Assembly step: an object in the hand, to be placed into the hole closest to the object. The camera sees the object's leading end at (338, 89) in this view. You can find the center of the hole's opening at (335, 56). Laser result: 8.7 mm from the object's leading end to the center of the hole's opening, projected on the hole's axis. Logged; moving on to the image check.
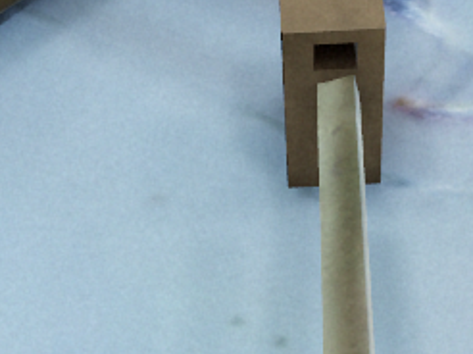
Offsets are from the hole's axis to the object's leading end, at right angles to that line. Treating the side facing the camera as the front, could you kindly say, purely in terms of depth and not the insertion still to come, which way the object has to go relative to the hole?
Toward the front
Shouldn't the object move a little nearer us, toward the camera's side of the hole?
Yes
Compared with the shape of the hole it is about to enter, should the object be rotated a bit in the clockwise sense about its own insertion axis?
Yes
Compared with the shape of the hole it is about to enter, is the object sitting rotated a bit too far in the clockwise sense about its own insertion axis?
No
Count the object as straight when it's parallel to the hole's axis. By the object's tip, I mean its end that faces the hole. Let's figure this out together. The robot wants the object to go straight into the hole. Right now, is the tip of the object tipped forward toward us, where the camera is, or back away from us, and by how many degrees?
Back away from us, 5 degrees.
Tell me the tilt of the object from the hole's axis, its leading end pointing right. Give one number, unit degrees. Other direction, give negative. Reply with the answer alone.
+1
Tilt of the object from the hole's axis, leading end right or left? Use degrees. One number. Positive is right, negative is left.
+1
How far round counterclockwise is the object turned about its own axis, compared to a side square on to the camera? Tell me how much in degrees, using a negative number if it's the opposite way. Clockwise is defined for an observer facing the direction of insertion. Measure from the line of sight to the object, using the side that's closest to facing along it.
+13
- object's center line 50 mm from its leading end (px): (345, 238)
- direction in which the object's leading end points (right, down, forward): [0.02, -0.72, 0.69]
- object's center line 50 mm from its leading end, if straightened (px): (352, 254)
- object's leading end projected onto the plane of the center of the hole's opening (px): (336, 64)
